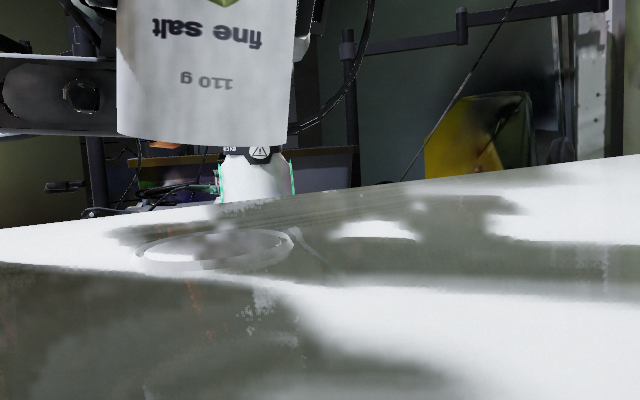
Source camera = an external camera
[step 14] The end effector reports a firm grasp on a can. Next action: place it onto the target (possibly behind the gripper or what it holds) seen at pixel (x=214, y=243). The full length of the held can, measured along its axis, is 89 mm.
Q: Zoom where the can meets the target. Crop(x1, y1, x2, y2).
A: crop(40, 0, 430, 390)
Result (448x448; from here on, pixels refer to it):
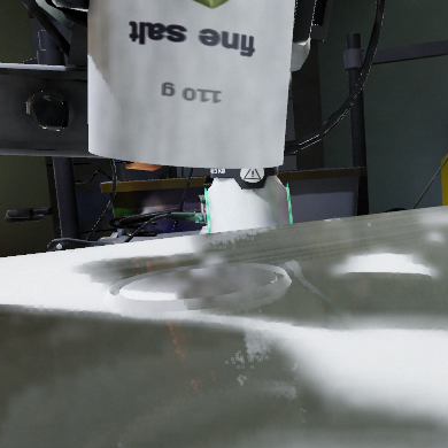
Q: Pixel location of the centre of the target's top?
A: (200, 280)
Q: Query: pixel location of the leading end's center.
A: (189, 155)
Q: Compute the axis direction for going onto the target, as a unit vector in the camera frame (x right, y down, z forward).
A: [0.06, 0.99, 0.12]
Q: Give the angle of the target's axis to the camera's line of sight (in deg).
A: 79.1°
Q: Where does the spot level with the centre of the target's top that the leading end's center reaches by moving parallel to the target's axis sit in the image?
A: (200, 279)
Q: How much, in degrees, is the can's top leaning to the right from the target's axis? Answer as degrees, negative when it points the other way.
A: 6.9
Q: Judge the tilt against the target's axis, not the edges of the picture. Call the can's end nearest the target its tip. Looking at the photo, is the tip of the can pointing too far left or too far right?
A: It's pointing too far left.
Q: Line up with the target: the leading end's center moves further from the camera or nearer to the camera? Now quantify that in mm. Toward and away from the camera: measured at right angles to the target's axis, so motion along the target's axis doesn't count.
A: Nearer, 0.5 mm
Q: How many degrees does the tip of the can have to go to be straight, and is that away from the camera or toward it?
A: 8.0°, toward the camera
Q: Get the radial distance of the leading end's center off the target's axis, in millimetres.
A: 0.5 mm
